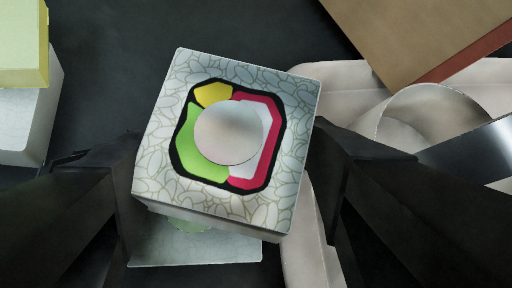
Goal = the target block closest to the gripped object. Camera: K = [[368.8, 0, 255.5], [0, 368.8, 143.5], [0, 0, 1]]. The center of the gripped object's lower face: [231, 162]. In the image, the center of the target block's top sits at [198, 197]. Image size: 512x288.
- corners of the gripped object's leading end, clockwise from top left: [189, 90], [306, 119], [278, 244], [147, 210]
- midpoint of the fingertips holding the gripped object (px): [232, 135]
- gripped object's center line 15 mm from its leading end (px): [229, 144]
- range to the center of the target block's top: 10.9 cm
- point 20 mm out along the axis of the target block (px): [209, 185]
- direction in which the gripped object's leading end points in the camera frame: [-0.04, 0.34, 0.94]
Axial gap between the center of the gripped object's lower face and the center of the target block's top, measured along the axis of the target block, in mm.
Hard to tell when looking along the axis: probably 3 to 15 mm. A side view would help.
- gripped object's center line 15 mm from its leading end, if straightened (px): [243, 148]
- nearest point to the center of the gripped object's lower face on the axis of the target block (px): [201, 194]
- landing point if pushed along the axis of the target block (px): [226, 167]
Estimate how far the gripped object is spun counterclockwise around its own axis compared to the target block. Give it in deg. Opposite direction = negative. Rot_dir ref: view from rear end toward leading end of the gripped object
-16
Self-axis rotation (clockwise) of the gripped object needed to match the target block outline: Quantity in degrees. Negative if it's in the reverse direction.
-16
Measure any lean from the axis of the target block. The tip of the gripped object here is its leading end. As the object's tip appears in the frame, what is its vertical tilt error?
Tip tilted down
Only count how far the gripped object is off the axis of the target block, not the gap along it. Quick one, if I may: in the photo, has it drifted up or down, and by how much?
Up, 10 mm
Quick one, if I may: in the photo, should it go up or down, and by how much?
Down, 10 mm
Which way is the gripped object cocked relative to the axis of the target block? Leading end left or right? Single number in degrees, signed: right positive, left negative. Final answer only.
13
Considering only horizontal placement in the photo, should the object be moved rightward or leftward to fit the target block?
It should be moved leftward.
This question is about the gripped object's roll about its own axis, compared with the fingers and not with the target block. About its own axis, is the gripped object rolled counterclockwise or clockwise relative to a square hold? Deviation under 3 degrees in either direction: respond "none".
clockwise
